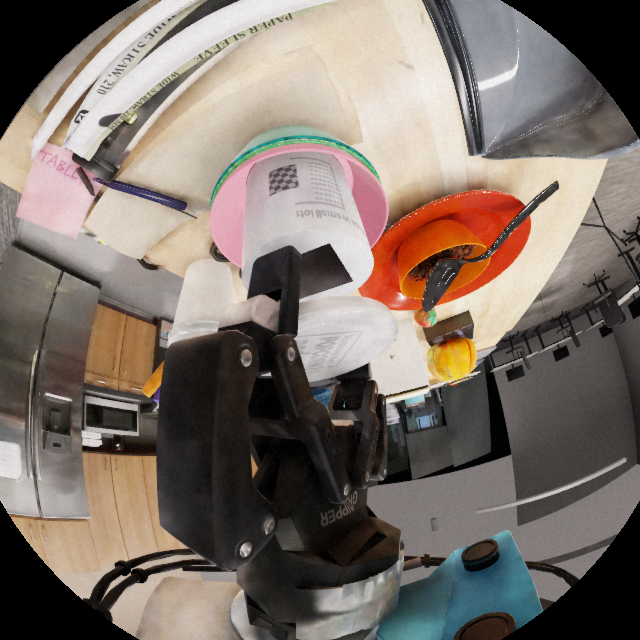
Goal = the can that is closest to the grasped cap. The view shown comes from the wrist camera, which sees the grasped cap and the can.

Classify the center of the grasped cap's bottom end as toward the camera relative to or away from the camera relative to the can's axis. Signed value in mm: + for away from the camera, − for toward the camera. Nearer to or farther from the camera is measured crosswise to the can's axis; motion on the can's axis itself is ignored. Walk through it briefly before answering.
Leading end at (318, 343), can at (308, 277)
Gap along the axis ≈ 38.5 mm
Pushed straight on, it lands at (308, 278)
Its miss has a component of 1.2 px away from the camera
Scale that way ≈ 0.98 px/mm
Offset = 1.2 / 0.98 = 1.2 mm
So: +1.2
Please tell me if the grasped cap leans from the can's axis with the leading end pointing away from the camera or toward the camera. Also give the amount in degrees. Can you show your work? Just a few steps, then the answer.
Leading end at (318, 343)
10 mm back along its center line: (323, 361)
If it were straight, that would be at (321, 362)
The difference has a component of 0.6 px toward the camera
At about 0.51 px/mm, that's 0.6 / 0.51 = 1.2 mm
Its tail end leans asin(1.2 / 10) = 7° that way, so its leading end points away from the camera
So: 7° away
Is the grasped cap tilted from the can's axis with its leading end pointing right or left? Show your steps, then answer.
Leading end at (318, 343)
10 mm back along its center line: (323, 361)
If it were straight, that would be at (321, 362)
The difference has a component of 1.6 px right
At about 2.08 px/mm, that's 1.6 / 2.08 = 0.8 mm
Its tail end leans asin(0.8 / 10) = 5° that way, so its leading end points left
So: left
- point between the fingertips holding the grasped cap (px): (323, 281)
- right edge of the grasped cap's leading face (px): (391, 325)
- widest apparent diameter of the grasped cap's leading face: 157 px
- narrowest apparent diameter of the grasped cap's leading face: 69 px
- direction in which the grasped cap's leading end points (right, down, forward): [-0.22, -0.84, 0.50]
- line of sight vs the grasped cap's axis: 65°
